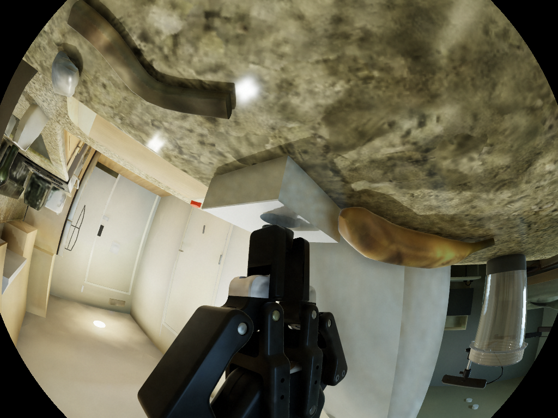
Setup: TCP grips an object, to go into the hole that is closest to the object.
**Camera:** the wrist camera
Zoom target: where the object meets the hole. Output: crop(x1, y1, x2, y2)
crop(210, 170, 310, 270)
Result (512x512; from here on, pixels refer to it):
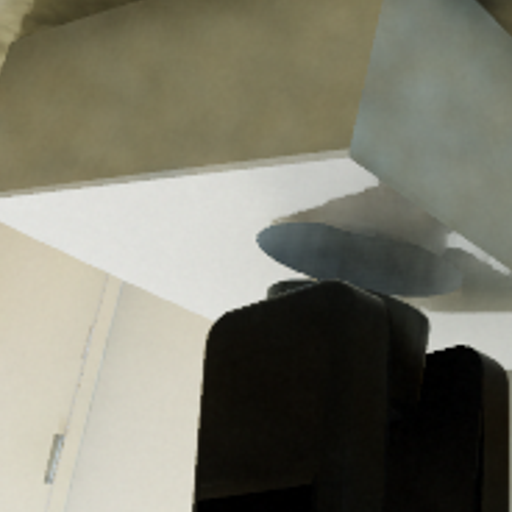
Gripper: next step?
Shift the object 7.6 mm towards the camera. Then push it straight in.
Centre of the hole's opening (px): (358, 262)
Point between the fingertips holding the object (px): (362, 339)
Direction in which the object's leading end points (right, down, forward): [0.20, -0.92, 0.34]
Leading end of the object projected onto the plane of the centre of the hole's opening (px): (355, 280)
